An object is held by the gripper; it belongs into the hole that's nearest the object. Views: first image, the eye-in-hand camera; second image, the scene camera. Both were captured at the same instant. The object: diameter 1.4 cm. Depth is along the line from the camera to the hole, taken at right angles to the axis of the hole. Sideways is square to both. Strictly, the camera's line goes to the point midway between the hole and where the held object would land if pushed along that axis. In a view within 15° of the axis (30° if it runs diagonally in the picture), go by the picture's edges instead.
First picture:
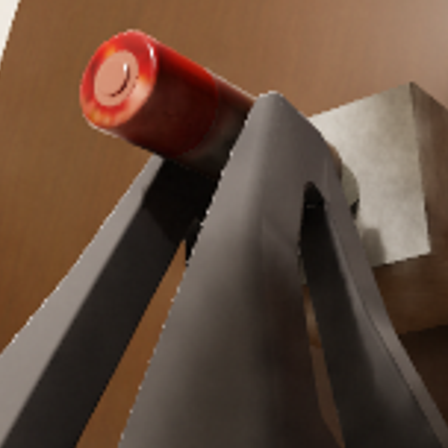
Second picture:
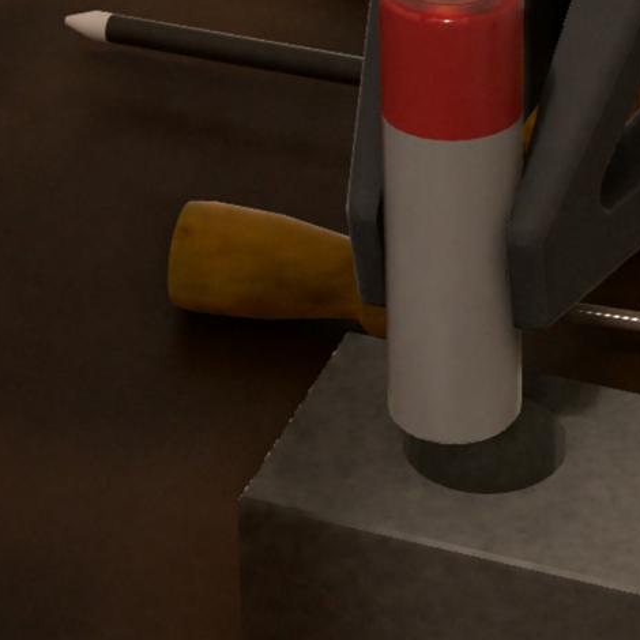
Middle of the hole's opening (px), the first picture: (315, 205)
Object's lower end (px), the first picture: (308, 176)
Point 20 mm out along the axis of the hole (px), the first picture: (246, 171)
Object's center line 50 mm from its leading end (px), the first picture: (111, 76)
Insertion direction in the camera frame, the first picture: [0.58, 0.31, 0.76]
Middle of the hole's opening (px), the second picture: (485, 441)
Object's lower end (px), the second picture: (454, 409)
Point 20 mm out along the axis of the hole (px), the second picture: (490, 289)
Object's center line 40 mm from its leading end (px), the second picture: (451, 72)
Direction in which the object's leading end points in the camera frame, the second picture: [-0.02, 0.87, 0.50]
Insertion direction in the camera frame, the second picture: [-0.05, 0.83, 0.55]
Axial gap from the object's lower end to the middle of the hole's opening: 5.7 mm
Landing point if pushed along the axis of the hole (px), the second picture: (453, 451)
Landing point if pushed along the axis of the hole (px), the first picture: (326, 186)
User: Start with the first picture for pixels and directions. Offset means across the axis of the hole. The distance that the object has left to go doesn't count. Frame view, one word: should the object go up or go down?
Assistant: down
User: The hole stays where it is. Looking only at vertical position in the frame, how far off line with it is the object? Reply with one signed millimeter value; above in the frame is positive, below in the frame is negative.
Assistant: +3.9 mm
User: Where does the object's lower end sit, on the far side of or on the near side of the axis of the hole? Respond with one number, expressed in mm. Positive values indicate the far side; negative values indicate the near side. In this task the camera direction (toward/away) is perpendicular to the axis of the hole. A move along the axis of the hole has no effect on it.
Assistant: -0.3
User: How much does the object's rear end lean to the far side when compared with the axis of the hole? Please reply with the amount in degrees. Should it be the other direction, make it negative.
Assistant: -3.9
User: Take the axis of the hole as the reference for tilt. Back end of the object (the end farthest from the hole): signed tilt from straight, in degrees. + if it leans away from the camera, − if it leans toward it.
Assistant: -3.9°
